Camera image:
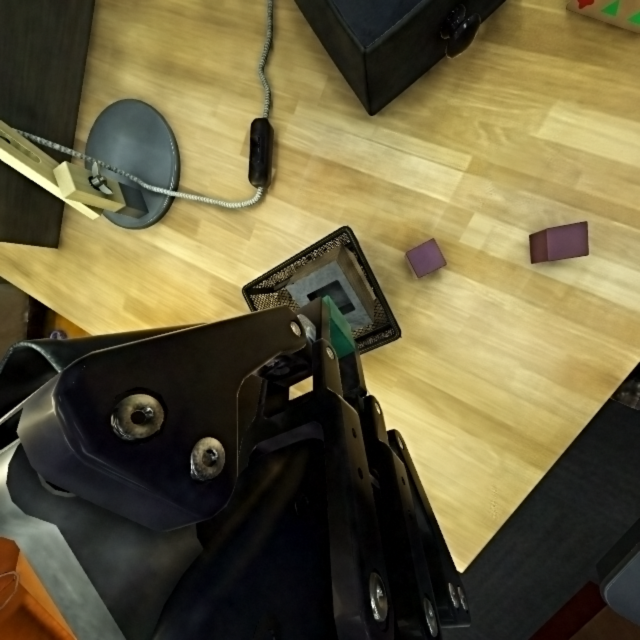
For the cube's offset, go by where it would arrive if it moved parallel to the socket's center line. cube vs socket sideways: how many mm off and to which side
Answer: 2.4 mm, left

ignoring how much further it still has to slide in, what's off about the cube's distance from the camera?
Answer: it's too close

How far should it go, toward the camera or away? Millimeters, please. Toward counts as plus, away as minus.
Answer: -7.3 mm

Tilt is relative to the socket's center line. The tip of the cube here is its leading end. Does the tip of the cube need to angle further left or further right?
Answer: Further right

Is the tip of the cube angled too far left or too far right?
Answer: Too far left

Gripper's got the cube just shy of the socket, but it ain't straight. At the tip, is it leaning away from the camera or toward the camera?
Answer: Away
